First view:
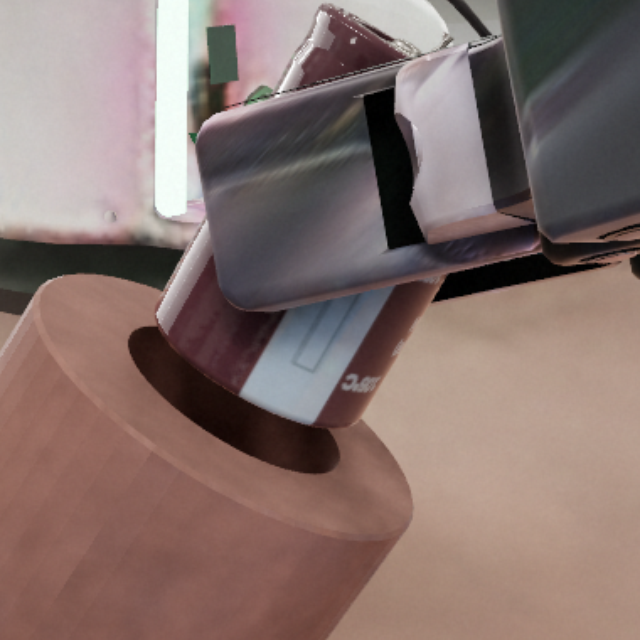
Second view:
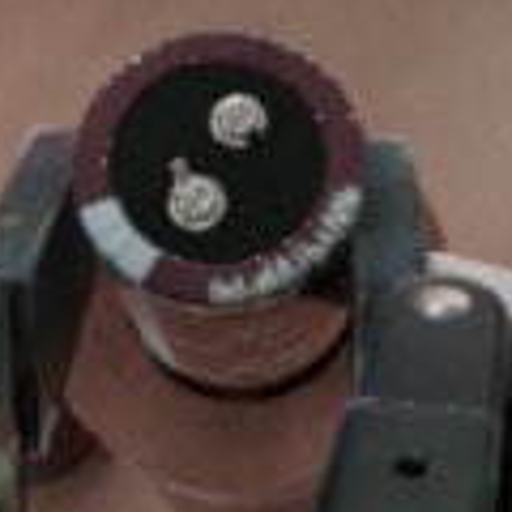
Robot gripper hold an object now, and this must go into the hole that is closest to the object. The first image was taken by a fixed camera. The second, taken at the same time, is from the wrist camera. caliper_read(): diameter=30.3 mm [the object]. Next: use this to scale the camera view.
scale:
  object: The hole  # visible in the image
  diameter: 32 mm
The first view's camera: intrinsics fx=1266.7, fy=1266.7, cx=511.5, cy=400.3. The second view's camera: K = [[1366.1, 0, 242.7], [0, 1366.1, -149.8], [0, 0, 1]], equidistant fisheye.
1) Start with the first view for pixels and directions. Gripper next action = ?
Tilt the object's rear end 3° right, pivoting on its leading end. Then push it straight in.
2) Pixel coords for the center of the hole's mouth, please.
(237, 398)
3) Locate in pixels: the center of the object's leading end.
(257, 367)
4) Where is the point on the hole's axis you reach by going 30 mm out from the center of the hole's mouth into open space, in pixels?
(360, 213)
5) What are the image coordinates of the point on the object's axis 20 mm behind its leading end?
(331, 238)
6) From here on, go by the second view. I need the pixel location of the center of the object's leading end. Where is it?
(240, 278)
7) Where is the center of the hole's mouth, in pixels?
(242, 286)
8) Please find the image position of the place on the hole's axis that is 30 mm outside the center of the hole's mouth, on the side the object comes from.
(231, 234)
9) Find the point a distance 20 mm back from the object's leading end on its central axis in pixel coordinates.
(231, 233)
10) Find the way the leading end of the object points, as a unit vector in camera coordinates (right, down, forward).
[0.05, 0.55, 0.83]
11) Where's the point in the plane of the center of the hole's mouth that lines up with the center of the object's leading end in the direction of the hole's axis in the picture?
(241, 286)
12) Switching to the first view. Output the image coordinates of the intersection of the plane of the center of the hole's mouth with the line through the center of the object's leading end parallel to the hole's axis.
(237, 397)
